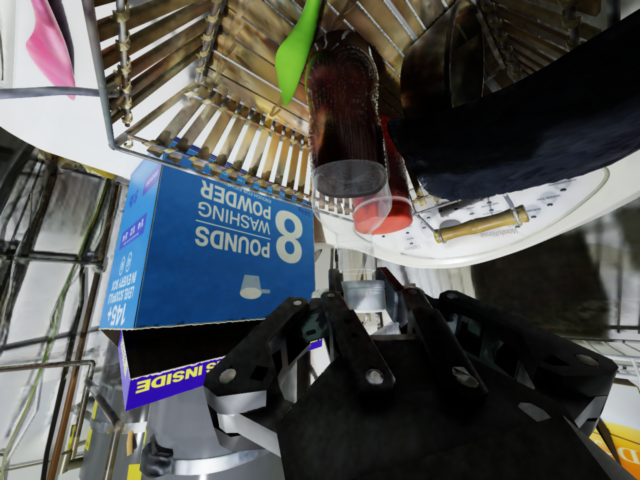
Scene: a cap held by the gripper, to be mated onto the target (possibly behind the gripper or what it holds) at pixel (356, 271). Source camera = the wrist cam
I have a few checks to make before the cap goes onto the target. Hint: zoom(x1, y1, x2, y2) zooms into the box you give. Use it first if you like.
zoom(310, 230, 410, 330)
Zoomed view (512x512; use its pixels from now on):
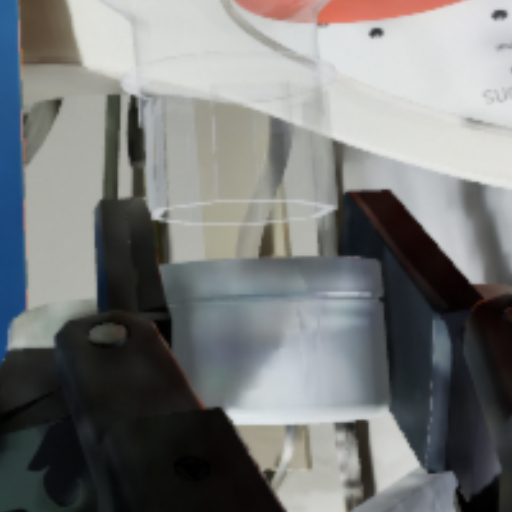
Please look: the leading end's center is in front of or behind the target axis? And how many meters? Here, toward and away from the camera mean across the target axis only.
Unclear from this view: somewhere between 0.0140 m in front and 0.0020 m in front. A closer look or another angle would help.
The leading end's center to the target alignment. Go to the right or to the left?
Left
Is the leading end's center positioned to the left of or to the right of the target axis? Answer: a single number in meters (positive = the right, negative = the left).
+0.0024
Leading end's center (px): (260, 265)
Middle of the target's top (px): (239, 213)
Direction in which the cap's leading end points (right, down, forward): [-0.02, -0.97, 0.26]
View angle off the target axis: 82°
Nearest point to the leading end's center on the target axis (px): (242, 268)
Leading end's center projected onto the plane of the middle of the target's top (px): (257, 209)
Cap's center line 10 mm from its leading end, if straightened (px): (265, 342)
